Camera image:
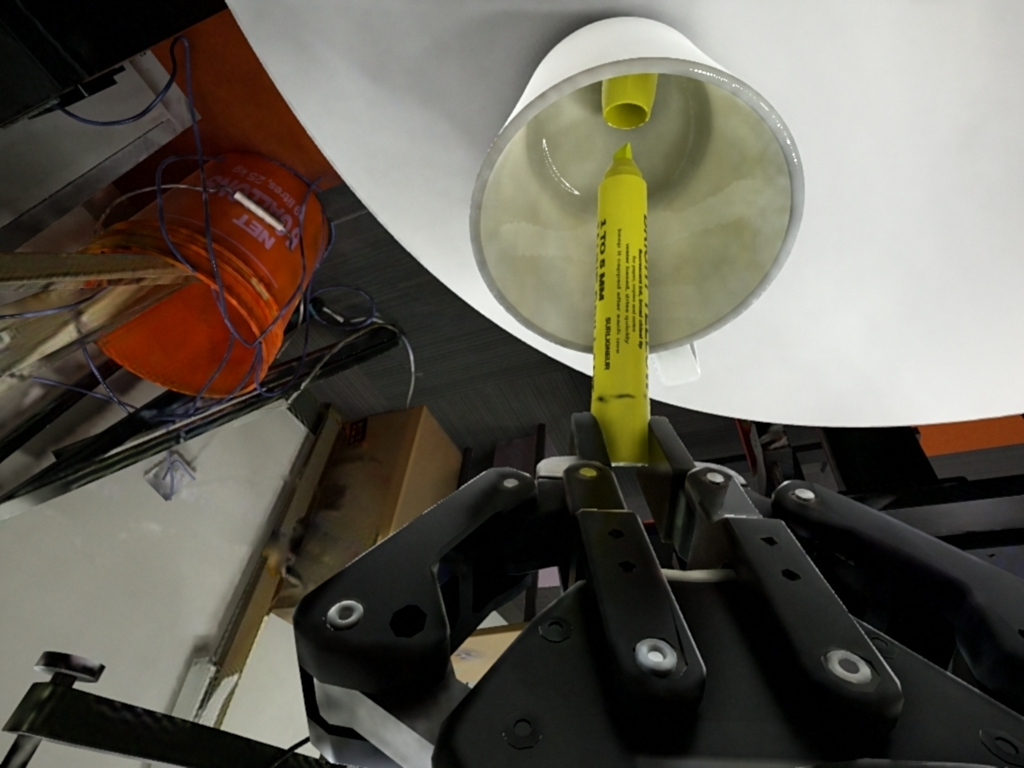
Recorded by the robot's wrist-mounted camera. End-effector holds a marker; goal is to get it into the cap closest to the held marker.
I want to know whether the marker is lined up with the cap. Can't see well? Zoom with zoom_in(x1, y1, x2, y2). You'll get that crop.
zoom_in(530, 0, 730, 200)
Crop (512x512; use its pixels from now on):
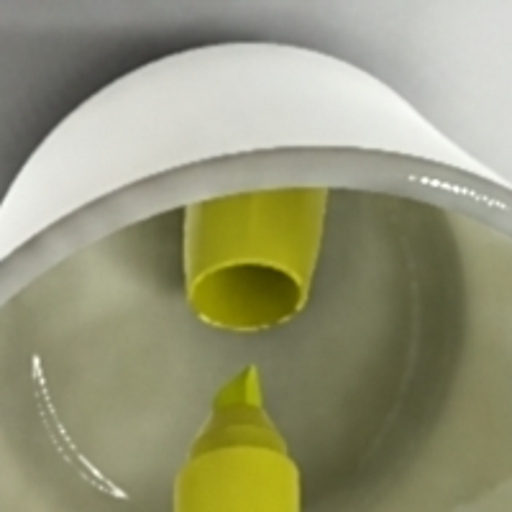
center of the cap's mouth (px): (246, 296)
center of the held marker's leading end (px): (240, 370)
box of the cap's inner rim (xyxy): [192, 263, 301, 327]
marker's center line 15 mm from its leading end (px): (239, 472)
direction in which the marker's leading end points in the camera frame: [0.05, -0.98, 0.18]
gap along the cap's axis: 11.8 mm
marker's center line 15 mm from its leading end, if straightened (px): (230, 477)
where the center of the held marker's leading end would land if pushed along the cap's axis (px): (248, 287)
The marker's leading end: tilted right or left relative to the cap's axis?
left
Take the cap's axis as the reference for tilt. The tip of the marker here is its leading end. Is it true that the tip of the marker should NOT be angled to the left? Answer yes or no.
yes
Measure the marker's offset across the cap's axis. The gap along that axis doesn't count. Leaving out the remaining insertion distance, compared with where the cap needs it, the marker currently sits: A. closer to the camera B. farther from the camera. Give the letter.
A
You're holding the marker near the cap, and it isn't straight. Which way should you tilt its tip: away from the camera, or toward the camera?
toward
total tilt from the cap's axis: 6.6 degrees
